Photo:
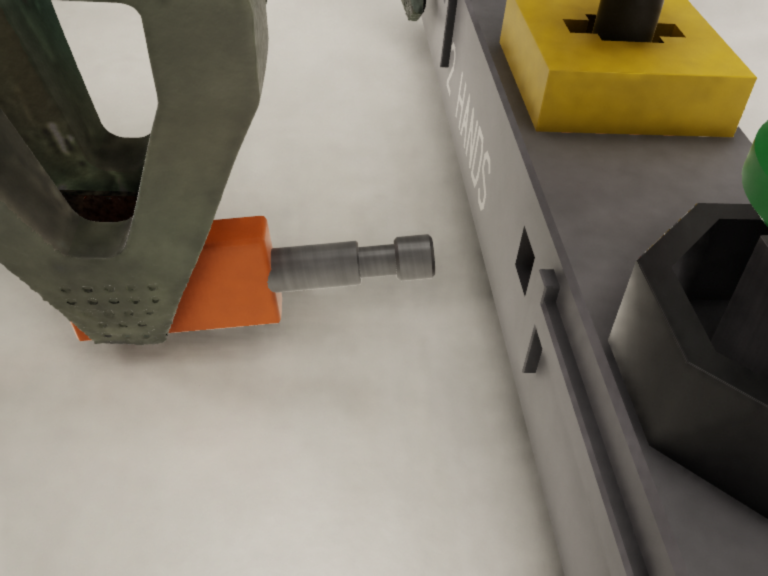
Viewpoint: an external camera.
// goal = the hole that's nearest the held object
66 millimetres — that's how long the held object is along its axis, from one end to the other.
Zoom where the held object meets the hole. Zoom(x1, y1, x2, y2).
zoom(230, 60, 570, 400)
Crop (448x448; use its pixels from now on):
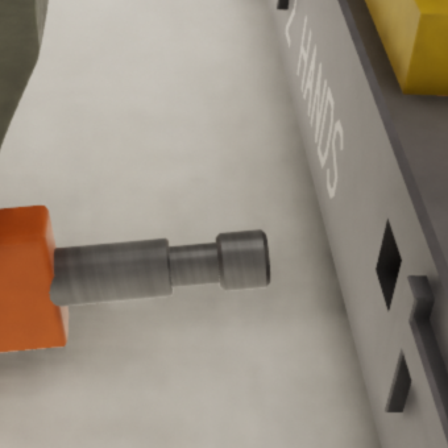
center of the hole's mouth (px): (388, 265)
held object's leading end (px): (267, 258)
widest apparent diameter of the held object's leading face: 59 px
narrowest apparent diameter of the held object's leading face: 4 px
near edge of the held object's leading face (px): (269, 258)
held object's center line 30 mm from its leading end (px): (47, 278)
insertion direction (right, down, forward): [1.00, 0.00, 0.09]
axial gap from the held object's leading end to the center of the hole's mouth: 17.1 mm
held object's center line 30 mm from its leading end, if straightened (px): (44, 256)
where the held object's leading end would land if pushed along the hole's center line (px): (391, 259)
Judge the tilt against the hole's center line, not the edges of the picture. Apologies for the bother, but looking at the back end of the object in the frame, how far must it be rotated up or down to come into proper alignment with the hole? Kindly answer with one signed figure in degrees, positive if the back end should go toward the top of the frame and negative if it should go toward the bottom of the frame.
+6°
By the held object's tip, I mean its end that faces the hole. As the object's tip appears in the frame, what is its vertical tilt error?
Tip tilted up
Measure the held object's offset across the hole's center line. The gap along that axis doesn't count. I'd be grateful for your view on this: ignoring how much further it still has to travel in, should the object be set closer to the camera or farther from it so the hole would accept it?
farther
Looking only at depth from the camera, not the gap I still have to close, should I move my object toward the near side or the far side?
Toward the far side.
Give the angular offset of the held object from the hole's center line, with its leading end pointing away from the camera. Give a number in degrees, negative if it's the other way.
-5
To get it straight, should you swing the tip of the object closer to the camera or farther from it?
farther
